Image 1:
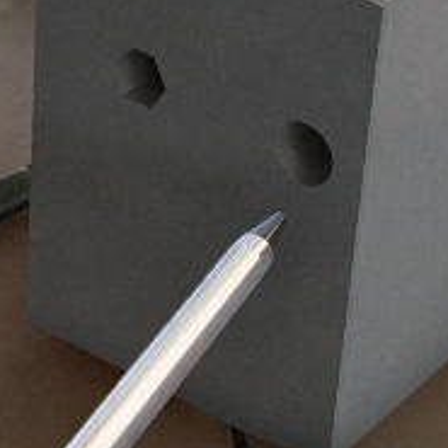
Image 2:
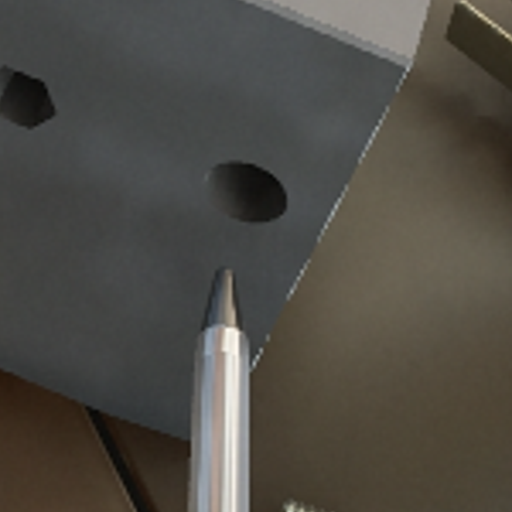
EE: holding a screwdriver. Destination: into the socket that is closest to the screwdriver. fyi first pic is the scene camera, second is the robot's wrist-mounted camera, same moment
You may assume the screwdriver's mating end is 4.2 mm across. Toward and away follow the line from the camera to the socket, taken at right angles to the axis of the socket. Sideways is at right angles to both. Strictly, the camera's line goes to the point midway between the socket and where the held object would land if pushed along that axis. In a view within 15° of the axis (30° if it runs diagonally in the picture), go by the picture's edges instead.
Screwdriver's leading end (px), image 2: x=223, y=271
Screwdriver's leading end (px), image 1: x=280, y=217
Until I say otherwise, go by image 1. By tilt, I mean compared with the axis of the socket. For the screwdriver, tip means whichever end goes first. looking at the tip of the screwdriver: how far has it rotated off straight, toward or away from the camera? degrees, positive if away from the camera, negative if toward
+12.5°
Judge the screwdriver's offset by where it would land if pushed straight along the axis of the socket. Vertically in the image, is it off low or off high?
Low
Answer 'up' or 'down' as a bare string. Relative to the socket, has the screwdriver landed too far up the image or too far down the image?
down
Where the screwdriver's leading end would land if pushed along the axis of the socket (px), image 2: x=237, y=233
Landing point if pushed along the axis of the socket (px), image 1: x=305, y=199
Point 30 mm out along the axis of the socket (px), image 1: x=103, y=296
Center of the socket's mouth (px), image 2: x=245, y=193
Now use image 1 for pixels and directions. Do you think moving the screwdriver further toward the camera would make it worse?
No
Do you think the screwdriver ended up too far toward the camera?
No
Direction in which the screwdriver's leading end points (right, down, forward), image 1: [0.24, -0.45, 0.86]
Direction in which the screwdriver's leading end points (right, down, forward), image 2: [0.02, -0.63, 0.78]
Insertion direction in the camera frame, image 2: [0.28, -0.61, 0.74]
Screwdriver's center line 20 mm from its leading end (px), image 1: x=200, y=319
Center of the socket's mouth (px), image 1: x=302, y=153
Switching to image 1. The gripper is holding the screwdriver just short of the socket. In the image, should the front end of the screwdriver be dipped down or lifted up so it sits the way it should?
down
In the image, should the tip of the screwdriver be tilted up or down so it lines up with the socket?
down
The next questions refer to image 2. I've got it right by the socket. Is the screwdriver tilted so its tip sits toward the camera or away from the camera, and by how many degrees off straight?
Tip away from the camera, 3.9°
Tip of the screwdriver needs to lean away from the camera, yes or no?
No
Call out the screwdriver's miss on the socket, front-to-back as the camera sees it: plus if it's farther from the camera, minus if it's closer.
+5.0 mm
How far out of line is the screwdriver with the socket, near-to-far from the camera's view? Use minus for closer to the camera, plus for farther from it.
+5.0 mm
